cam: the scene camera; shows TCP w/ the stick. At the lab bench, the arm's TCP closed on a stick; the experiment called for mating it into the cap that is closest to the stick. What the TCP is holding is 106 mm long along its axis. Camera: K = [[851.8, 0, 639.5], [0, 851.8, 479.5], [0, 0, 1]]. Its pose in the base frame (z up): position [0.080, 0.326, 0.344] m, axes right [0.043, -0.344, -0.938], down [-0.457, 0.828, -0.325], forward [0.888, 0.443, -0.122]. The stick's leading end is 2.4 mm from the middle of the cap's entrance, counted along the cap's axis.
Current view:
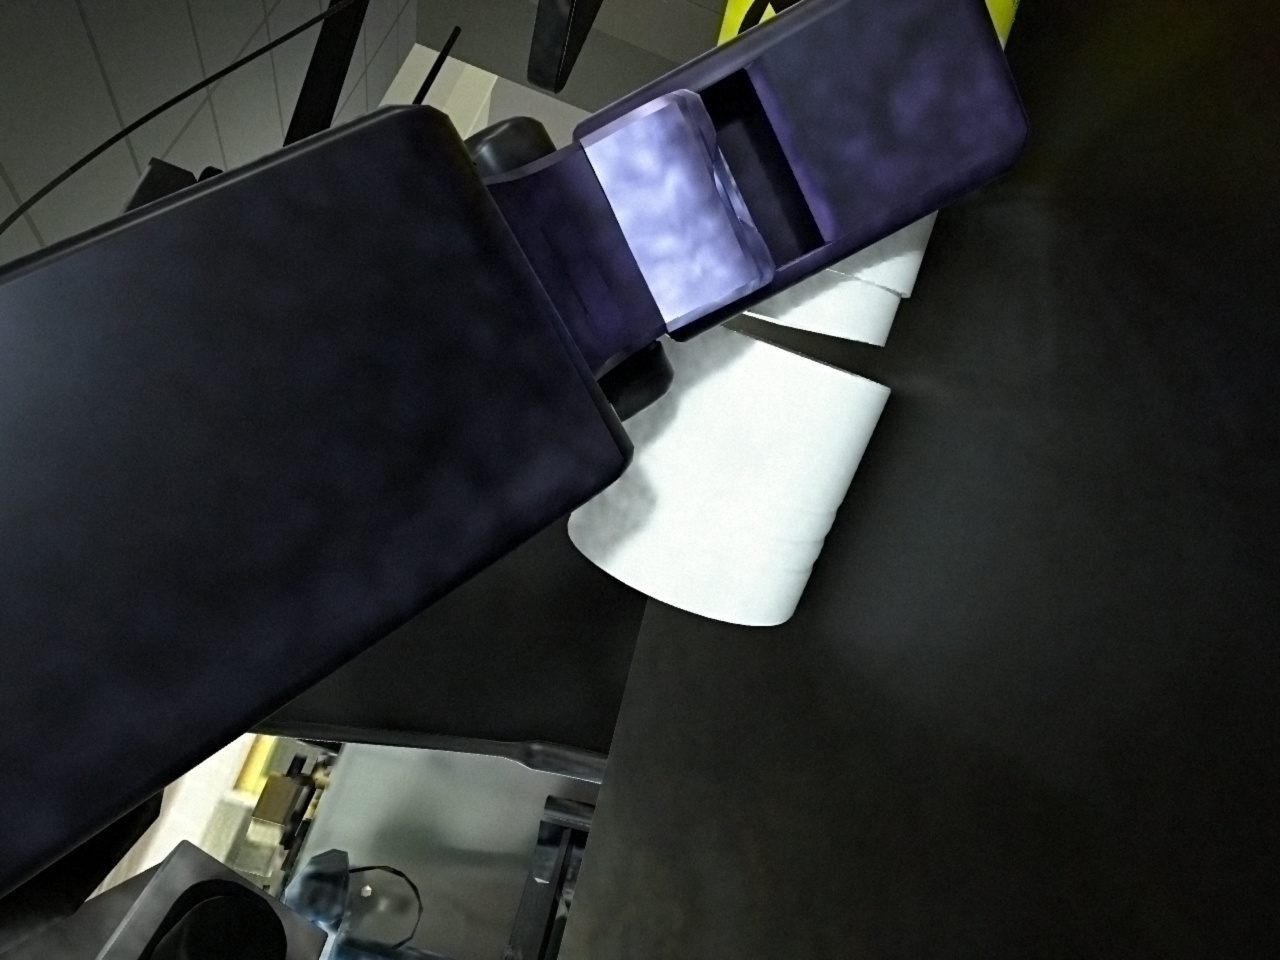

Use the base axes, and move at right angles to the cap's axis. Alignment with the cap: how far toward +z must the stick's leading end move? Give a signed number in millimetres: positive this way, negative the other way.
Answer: 0.3

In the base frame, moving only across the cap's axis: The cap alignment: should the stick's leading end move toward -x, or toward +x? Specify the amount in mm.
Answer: +x, 0.2 mm

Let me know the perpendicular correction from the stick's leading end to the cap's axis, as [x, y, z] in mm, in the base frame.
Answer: [0.2, 0.0, 0.3]

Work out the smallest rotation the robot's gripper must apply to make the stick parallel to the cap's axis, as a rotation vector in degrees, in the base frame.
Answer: [6, 2, -1]

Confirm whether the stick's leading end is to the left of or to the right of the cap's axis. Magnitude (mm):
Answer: right, 0.4 mm

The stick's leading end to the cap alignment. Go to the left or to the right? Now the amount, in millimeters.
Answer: left, 0.4 mm

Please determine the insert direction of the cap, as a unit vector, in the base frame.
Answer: [-0.24, 0.97, 0.00]

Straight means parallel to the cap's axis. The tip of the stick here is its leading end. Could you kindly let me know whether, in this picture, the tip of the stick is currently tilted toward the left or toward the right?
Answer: The tip is tilted toward the right.

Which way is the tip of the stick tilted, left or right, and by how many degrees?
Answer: Right, 6.2 degrees

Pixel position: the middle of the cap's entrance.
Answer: [768, 342]

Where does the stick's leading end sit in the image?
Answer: [779, 324]

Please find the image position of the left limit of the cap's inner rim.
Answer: [658, 300]

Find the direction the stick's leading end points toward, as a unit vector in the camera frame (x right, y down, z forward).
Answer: [-0.24, 0.95, 0.22]

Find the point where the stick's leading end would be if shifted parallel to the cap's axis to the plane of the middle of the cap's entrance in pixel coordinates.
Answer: [771, 343]
